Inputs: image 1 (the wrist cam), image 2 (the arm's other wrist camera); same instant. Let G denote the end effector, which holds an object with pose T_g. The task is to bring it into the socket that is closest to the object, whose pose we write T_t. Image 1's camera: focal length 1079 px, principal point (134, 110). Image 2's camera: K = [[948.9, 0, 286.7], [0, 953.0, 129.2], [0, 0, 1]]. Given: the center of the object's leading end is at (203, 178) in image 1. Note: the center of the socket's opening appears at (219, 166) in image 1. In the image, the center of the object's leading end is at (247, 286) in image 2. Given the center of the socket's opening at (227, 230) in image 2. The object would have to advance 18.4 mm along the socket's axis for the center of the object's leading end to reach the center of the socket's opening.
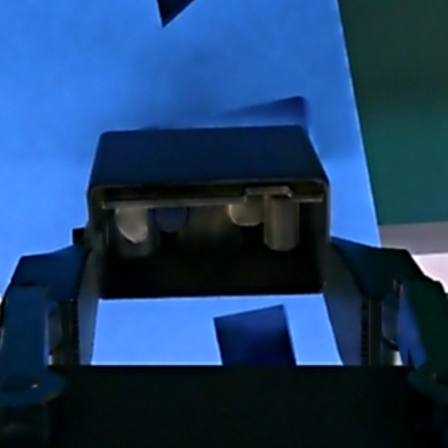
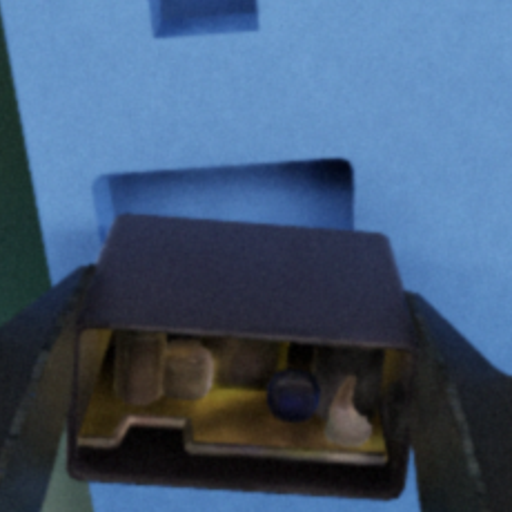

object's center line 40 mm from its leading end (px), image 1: (209, 239)
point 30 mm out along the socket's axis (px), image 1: (227, 197)
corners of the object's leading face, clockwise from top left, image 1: (97, 129), (307, 122), (307, 227), (103, 233)
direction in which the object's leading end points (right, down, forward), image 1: [0.03, -0.25, 0.97]
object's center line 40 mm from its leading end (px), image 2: (242, 415)
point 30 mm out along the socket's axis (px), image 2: (216, 311)
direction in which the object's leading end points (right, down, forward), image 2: [-0.02, -0.29, 0.96]
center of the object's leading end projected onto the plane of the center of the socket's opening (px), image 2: (251, 239)
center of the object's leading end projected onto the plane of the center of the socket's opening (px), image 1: (200, 161)

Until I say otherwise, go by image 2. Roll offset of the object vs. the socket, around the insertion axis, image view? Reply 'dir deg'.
cw 9.7

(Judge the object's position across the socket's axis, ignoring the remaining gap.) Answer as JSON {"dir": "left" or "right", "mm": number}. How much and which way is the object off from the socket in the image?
{"dir": "right", "mm": 4.9}

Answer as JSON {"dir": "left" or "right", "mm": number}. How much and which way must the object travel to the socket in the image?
{"dir": "left", "mm": 4.9}

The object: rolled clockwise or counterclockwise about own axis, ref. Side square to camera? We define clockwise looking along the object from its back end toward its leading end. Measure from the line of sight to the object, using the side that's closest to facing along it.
clockwise

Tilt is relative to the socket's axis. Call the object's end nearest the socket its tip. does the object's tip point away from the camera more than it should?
yes

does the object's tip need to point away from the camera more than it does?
no

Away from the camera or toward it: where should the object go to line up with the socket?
Toward it

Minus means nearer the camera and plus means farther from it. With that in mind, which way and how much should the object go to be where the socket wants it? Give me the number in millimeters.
-1.4 mm

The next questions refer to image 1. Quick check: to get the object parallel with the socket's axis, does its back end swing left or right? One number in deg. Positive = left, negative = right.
-0.9

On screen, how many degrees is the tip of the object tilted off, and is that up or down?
3.7°, up
